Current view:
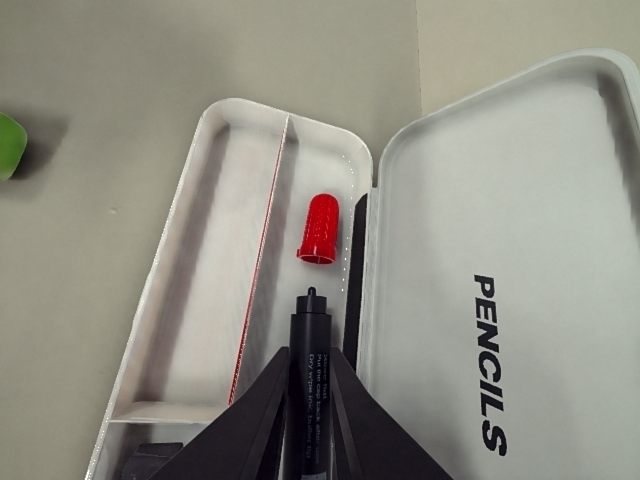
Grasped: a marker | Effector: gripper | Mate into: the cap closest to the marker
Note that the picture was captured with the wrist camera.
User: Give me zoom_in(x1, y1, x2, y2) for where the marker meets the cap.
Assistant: zoom_in(220, 230, 420, 430)
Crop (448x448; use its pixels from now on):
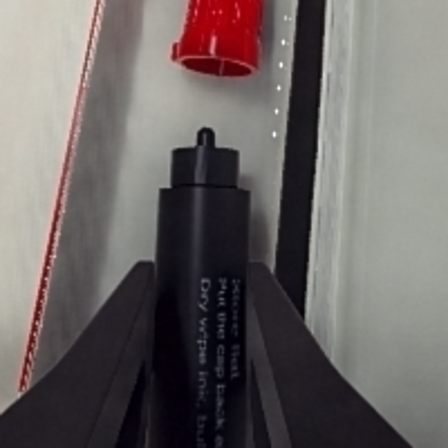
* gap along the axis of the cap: 13.0 mm
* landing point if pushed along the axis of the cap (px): (215, 64)
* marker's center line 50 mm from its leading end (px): (198, 413)

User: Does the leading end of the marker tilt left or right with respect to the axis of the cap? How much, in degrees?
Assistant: left, 6°

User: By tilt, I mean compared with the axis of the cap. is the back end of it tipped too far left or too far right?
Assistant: right
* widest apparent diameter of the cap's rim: 71 px
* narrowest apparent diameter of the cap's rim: 16 px
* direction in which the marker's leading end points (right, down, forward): [0.02, -0.94, 0.34]
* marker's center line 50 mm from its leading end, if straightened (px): (166, 408)
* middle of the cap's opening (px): (216, 67)
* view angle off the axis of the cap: 77°
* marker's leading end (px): (206, 126)

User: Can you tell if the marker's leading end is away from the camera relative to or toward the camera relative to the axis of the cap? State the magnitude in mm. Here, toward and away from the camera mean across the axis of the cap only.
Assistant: toward, 2.3 mm
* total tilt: 7°
